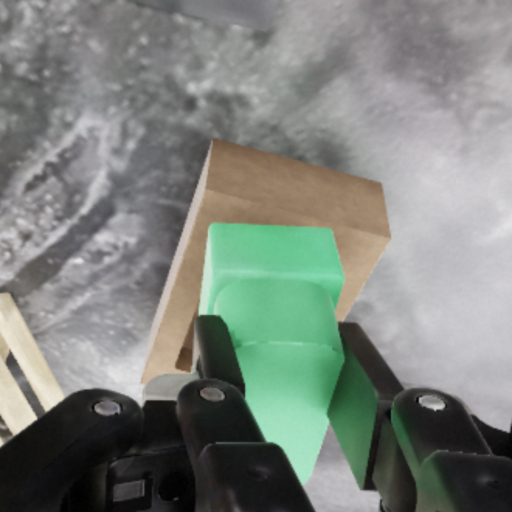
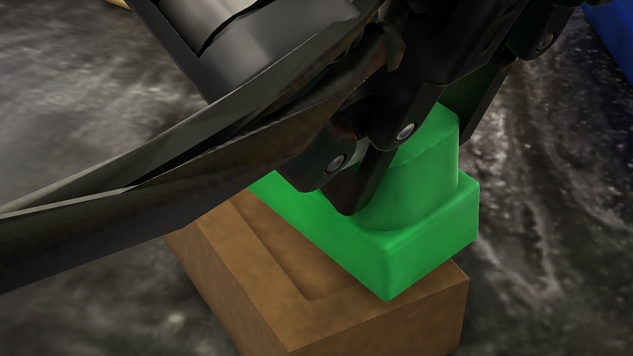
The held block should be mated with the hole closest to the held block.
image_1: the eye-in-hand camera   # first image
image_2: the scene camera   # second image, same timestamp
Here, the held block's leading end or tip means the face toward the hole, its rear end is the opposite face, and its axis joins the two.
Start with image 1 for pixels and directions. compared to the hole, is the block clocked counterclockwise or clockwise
counterclockwise

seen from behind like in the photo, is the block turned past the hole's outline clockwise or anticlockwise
anticlockwise

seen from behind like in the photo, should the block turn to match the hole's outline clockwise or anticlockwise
clockwise

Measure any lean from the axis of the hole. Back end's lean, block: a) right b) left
a

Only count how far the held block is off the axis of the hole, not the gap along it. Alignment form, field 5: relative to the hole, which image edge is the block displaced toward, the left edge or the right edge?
Right edge

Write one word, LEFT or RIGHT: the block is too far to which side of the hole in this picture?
RIGHT

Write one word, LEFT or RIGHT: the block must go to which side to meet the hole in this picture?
LEFT

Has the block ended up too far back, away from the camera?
No
